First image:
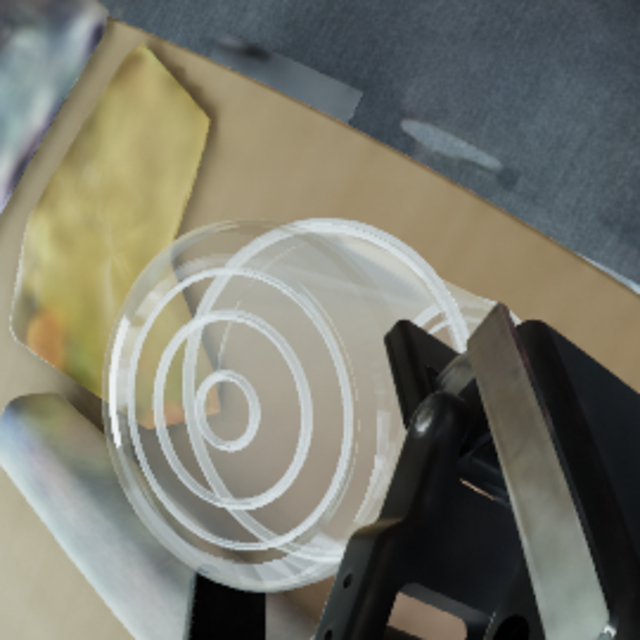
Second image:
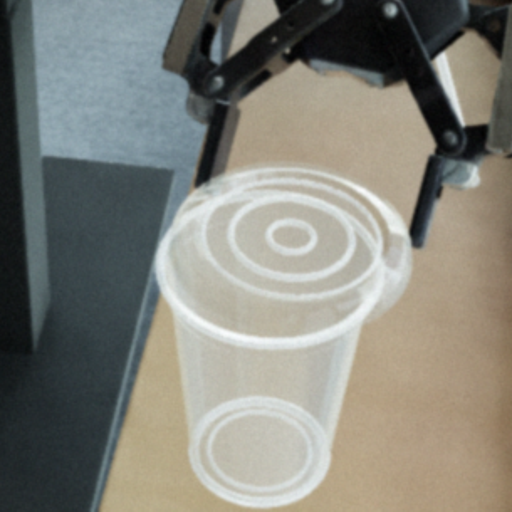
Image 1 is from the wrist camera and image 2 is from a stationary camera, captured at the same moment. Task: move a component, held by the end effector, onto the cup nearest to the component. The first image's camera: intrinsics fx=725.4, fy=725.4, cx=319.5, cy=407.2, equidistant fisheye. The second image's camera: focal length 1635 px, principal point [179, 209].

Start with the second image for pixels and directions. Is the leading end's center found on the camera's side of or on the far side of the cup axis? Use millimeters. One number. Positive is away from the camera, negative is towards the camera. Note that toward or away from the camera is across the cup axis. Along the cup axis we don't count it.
-8.0

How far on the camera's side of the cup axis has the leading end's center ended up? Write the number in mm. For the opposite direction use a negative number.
+8.0

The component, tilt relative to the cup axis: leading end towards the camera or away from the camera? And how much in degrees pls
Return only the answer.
1 deg towards

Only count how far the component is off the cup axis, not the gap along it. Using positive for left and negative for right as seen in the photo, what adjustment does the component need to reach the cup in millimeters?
+7.7 mm

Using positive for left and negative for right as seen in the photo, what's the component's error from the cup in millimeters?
-7.7 mm

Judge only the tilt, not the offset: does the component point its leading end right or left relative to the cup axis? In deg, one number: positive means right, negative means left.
-1

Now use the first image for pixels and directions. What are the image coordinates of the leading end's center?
[246, 407]

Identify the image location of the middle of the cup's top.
[309, 392]

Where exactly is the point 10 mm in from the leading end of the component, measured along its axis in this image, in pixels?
[221, 411]

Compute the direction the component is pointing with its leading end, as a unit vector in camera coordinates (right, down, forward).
[0.53, -0.11, 0.84]

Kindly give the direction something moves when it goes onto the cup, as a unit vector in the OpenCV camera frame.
[0.53, -0.08, 0.84]

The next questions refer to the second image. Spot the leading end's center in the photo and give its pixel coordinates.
[289, 252]

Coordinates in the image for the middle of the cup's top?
[269, 262]

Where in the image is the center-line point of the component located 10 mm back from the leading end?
[291, 233]

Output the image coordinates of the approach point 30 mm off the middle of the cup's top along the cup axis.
[273, 206]

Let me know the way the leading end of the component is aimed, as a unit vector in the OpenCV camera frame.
[-0.03, 0.76, 0.64]

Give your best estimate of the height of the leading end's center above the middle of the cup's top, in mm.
13.6

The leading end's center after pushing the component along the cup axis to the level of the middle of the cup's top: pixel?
[288, 277]

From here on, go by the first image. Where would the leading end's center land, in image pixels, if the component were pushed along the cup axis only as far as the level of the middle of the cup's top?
[276, 403]
